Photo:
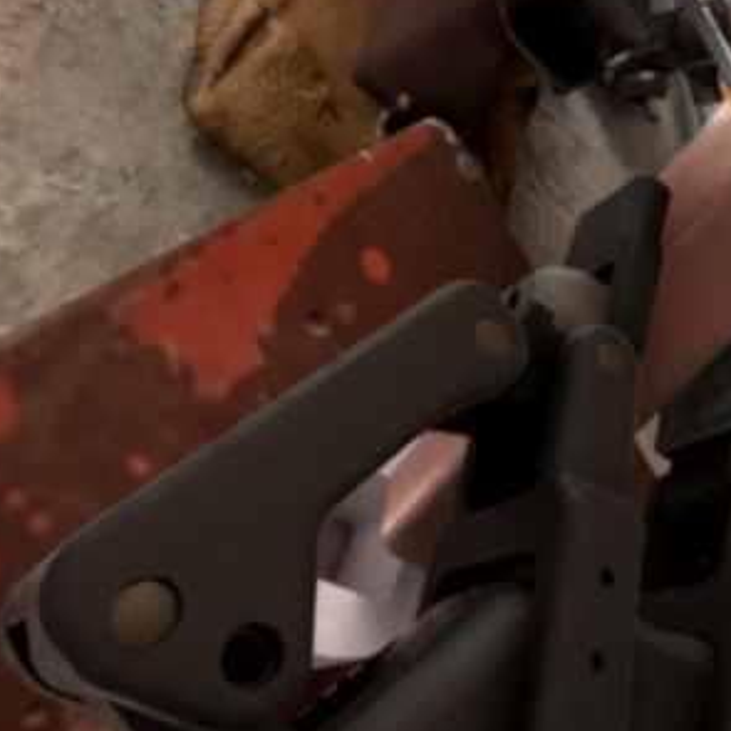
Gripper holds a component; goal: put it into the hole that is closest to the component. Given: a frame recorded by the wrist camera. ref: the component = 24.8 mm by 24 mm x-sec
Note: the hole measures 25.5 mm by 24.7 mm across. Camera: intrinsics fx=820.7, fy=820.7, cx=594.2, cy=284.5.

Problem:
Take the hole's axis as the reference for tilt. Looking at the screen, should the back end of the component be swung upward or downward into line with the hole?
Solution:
downward

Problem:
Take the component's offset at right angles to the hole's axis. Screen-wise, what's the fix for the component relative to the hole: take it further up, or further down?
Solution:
Take it further up on the screen.

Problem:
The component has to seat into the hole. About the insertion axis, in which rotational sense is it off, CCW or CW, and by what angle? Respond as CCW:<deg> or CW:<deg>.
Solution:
CW:2

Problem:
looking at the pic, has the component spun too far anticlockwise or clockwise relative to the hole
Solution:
clockwise

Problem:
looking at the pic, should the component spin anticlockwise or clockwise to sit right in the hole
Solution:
anticlockwise

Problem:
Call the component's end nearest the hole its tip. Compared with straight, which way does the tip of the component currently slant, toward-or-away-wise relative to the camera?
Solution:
Toward the camera

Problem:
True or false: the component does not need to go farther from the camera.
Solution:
True

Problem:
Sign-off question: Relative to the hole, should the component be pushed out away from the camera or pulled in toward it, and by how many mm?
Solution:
In toward the camera, 11.8 mm
